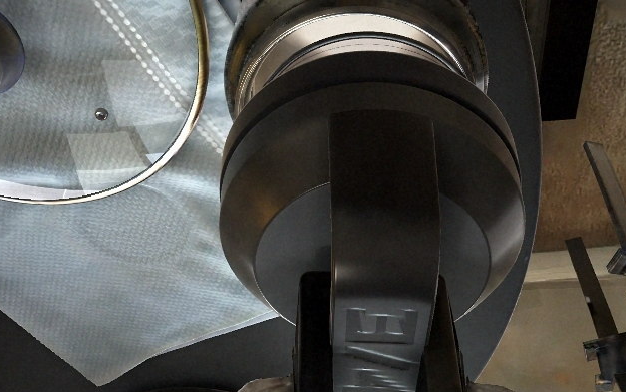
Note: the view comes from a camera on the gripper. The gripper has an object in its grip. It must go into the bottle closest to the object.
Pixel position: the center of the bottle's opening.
x=354, y=123
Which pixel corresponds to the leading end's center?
x=364, y=133
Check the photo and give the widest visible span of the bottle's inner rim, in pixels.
229 px
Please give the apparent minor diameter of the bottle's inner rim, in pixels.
192 px
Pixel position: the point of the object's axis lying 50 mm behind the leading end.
x=369, y=254
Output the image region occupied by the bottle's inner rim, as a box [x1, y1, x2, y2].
[243, 18, 470, 209]
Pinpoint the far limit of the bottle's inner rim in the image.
x=356, y=210
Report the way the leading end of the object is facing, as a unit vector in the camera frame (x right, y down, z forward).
[0.04, -0.66, 0.75]
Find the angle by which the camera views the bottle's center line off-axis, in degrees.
33.3°
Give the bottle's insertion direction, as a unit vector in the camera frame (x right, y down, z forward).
[0.05, -0.64, 0.77]
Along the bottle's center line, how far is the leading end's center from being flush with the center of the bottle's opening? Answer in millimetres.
6 mm
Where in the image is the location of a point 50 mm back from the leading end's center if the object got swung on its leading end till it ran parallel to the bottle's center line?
x=368, y=250
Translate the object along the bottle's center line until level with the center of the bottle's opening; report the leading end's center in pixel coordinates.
x=364, y=121
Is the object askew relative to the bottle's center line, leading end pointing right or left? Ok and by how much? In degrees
left, 0.5°
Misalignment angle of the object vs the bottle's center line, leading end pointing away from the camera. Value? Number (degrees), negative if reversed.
-1.4
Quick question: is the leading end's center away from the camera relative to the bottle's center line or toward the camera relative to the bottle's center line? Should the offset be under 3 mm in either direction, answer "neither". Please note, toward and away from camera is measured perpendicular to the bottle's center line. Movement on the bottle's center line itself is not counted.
neither
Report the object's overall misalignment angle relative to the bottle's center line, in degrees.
1.5°
